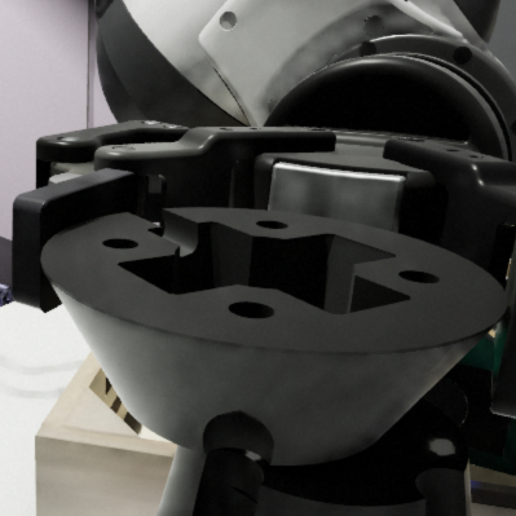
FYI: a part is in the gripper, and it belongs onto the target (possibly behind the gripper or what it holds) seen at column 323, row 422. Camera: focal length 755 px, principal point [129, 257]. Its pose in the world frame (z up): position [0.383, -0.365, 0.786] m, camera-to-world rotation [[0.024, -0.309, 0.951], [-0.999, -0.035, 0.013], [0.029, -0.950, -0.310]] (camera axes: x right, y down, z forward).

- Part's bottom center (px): [250, 391]
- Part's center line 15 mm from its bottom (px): [258, 313]
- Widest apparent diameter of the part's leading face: 279 px
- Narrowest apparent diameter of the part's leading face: 124 px
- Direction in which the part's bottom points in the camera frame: [-0.05, 0.95, 0.29]
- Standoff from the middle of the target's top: 4.1 mm
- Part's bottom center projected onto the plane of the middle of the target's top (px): [248, 412]
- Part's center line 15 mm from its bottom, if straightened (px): [256, 313]

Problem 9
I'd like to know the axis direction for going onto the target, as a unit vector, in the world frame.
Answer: [0.00, 0.00, -1.00]

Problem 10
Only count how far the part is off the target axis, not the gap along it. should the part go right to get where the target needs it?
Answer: yes

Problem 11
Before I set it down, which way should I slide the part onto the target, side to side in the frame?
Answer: Right

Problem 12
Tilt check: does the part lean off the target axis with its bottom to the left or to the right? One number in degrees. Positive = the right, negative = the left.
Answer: -1

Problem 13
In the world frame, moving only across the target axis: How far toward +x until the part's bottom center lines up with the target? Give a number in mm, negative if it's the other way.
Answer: -2.7

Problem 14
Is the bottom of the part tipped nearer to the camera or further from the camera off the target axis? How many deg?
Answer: 1° nearer

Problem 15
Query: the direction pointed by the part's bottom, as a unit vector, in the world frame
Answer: [-0.02, 0.02, -1.00]

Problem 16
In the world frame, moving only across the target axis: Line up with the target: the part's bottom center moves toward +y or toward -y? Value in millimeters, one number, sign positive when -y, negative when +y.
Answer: 12.8
